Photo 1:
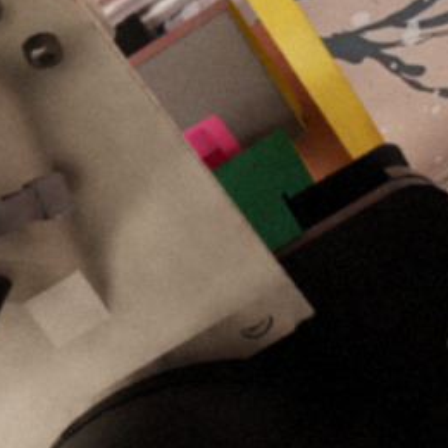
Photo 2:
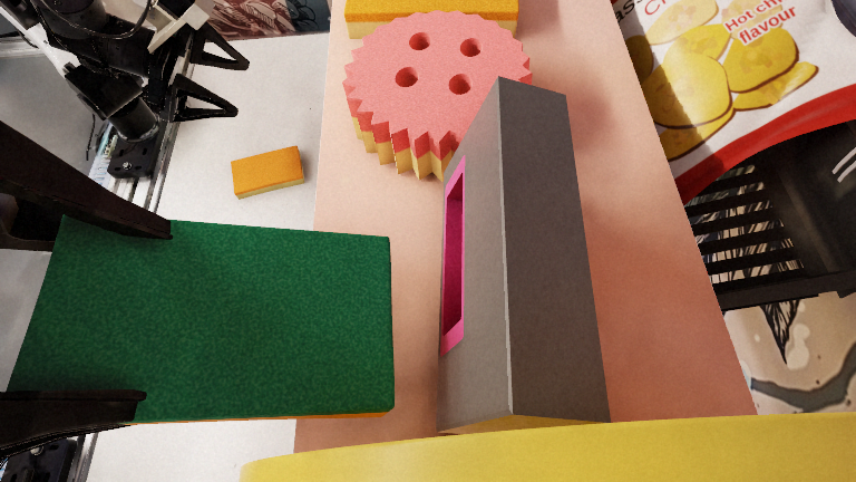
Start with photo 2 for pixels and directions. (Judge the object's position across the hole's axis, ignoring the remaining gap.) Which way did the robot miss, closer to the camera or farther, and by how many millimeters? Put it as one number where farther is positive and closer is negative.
-3.7 mm
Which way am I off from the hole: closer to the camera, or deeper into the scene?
Closer to the camera.
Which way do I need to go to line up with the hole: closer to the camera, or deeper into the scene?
Deeper into the scene.
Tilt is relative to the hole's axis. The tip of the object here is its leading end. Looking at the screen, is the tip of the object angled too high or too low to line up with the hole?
Too high
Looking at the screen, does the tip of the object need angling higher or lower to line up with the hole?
Lower
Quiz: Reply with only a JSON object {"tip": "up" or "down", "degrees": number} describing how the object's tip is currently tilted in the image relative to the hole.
{"tip": "up", "degrees": 6}
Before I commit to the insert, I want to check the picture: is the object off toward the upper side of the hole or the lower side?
It's off toward the lower side in the picture.
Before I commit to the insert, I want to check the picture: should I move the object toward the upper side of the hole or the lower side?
Move it toward the upper side in the picture.
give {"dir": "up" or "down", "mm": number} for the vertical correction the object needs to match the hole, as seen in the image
{"dir": "up", "mm": 33.7}
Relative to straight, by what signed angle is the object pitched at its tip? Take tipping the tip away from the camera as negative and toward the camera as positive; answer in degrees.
-4°
